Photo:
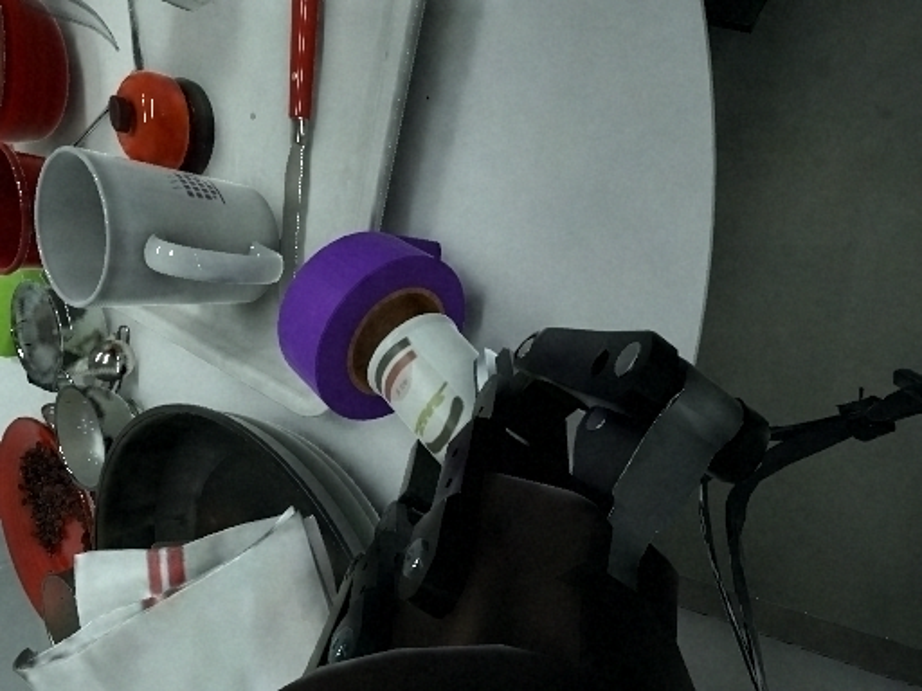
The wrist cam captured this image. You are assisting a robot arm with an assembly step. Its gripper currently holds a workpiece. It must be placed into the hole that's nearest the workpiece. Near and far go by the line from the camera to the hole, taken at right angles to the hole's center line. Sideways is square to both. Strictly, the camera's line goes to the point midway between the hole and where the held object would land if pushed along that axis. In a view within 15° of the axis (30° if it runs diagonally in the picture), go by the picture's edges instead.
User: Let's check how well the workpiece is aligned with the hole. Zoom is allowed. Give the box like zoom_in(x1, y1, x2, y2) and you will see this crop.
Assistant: zoom_in(300, 230, 490, 420)
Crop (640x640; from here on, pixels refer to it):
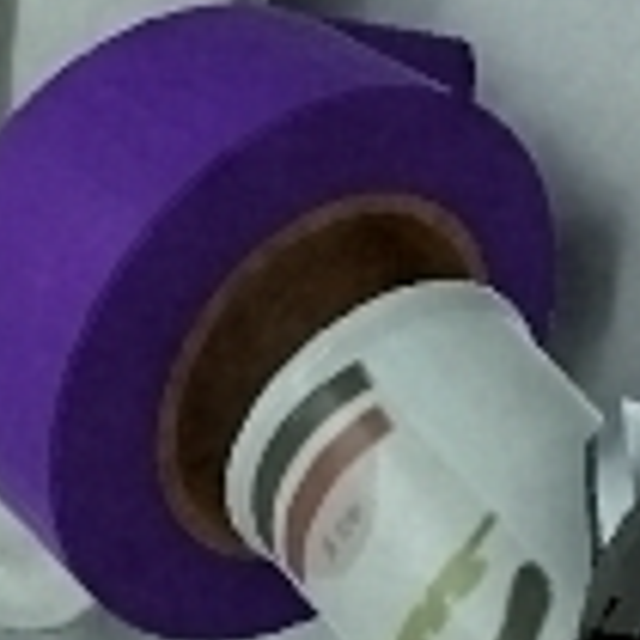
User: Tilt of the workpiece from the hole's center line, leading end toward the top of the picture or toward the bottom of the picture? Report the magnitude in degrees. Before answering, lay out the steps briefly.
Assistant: Leading end at [377, 419]
30 mm back along its center line: [519, 578]
If it were straight, that would be at [539, 540]
The difference has a component of 42.6 px toward the bottom of the picture
At about 8.59 px/mm, that's 42.6 / 8.59 = 5.0 mm
Its tail end leans asin(5.0 / 30) = 10° that way, so its leading end points toward the top of the picture
So: Up, 10°
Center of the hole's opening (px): [336, 383]
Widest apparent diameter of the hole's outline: 372 px
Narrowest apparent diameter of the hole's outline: 245 px
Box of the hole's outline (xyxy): [176, 213, 475, 542]
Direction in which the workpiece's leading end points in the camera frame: [-0.61, -0.61, 0.50]
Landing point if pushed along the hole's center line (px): [337, 388]
